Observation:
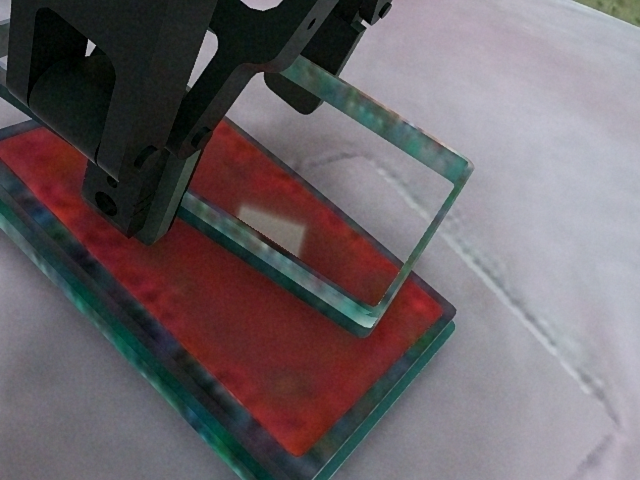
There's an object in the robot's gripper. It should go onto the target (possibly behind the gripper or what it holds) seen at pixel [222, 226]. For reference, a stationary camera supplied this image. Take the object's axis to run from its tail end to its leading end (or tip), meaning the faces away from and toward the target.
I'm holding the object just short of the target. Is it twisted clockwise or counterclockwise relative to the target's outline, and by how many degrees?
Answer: Counterclockwise, 10 degrees.

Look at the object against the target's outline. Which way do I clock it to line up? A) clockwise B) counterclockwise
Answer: A

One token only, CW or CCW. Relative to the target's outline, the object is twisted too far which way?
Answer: CCW

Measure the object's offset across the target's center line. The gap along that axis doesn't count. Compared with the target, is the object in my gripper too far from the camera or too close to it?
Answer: It's too far from the camera.

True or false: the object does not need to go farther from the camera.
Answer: True
